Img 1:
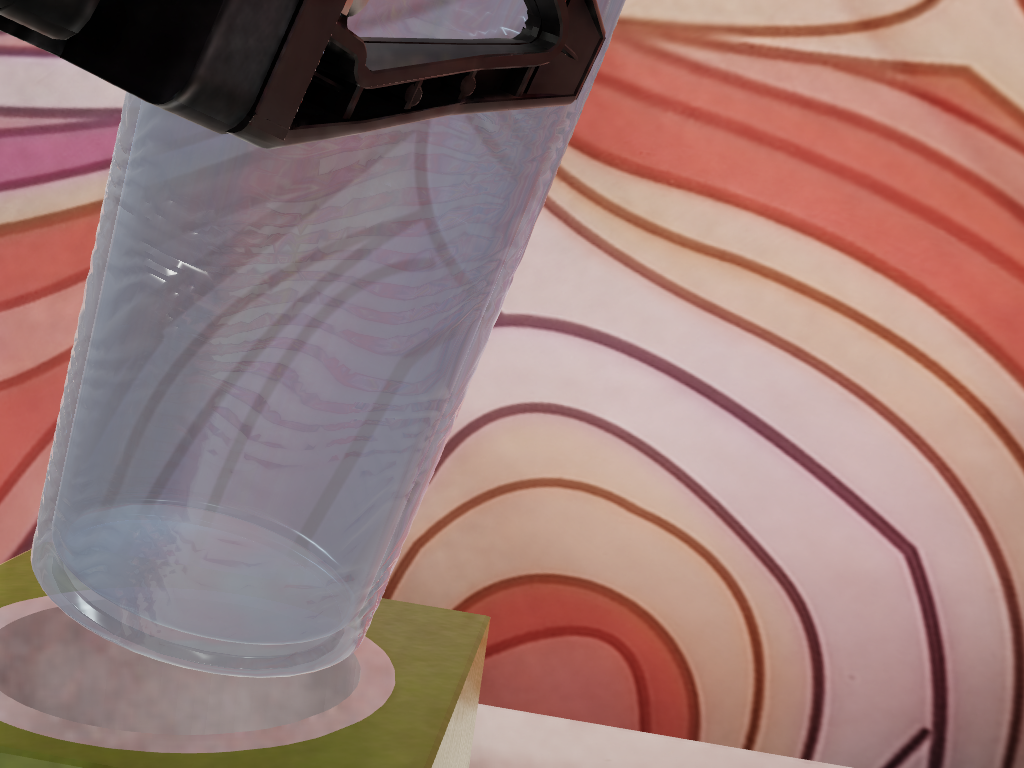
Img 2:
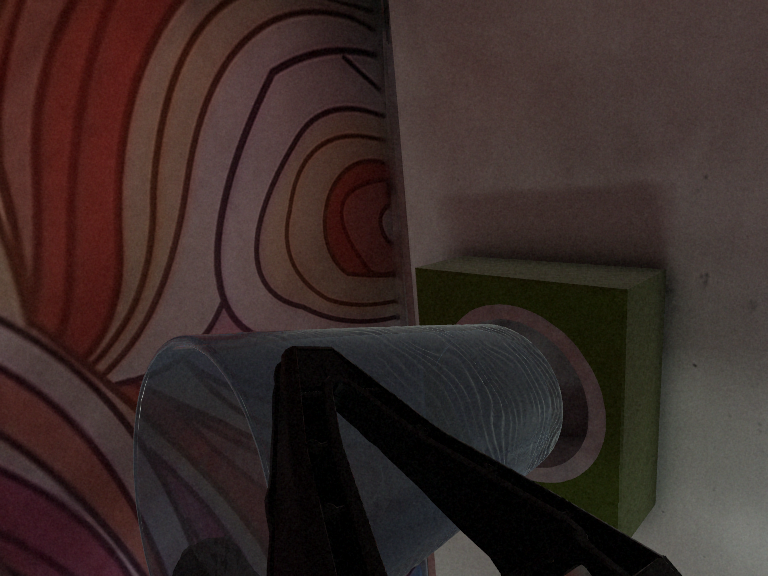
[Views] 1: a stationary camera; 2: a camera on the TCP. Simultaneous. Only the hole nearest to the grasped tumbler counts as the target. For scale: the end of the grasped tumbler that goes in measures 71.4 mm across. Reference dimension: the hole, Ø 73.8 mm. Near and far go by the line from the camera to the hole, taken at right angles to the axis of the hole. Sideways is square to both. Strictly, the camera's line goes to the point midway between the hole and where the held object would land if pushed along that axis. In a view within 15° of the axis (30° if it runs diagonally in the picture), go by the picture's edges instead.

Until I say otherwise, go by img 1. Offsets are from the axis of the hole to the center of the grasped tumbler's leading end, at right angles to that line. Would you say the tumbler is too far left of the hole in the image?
No
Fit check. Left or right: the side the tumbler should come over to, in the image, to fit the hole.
Left
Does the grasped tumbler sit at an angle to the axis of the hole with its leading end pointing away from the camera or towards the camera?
Away
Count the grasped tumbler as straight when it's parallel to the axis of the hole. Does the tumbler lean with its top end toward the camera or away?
toward
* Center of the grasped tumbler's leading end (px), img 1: (204, 590)
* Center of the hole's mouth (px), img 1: (178, 656)
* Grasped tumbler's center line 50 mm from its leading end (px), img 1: (274, 360)
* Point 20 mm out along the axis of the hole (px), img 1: (189, 560)
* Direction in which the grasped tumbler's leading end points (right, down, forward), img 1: [-0.32, 0.92, 0.21]
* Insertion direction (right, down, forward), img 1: [-0.14, 0.98, 0.12]
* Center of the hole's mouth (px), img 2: (512, 393)
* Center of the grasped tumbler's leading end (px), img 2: (492, 396)
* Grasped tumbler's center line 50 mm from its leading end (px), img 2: (424, 421)
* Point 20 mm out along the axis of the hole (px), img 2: (487, 409)
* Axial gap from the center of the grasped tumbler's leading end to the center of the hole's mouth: 14.0 mm
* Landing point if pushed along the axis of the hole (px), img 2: (509, 386)
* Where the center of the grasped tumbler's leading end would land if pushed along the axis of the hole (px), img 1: (196, 656)
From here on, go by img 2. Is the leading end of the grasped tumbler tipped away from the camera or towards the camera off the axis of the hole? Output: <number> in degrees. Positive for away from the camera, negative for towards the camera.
11
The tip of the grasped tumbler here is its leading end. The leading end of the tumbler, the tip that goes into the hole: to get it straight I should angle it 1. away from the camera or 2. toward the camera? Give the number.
2
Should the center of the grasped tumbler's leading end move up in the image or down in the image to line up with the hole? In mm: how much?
Down, 3.5 mm
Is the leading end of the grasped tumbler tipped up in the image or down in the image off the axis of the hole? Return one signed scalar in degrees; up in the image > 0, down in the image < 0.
-6
